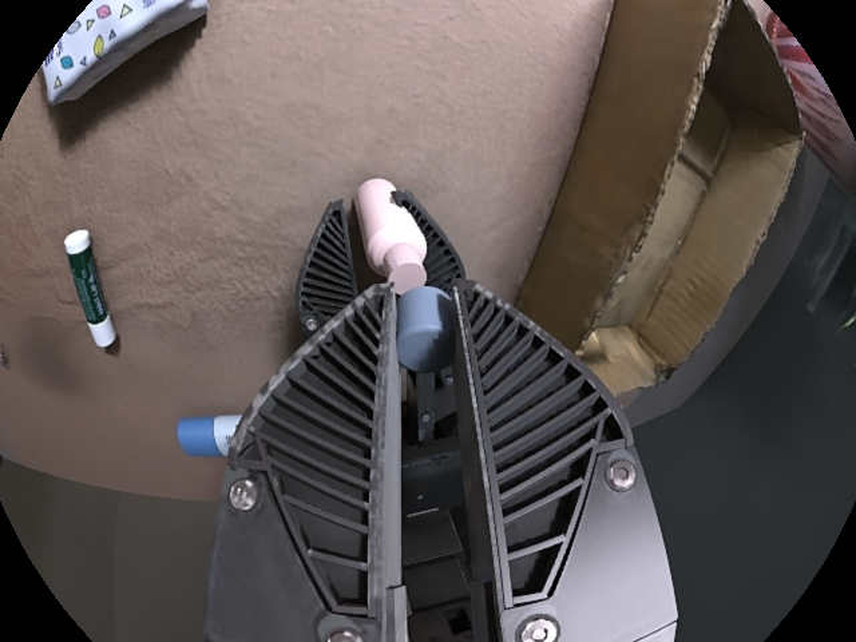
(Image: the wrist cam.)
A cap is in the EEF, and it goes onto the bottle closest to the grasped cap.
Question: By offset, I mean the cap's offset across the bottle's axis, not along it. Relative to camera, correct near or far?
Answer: Far
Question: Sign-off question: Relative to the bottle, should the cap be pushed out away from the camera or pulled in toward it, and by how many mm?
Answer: Out away from the camera, 1.6 mm
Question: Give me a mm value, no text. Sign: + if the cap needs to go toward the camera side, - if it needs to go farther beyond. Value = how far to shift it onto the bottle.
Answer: -1.6
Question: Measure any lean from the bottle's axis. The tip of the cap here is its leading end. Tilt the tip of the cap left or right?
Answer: Left
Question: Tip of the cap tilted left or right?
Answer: Right
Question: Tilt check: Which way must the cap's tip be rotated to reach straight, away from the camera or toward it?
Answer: The tip must be rotated 5° toward the camera.
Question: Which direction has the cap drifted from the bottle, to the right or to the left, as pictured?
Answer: It has drifted to the right.
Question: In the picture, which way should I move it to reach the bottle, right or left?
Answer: left
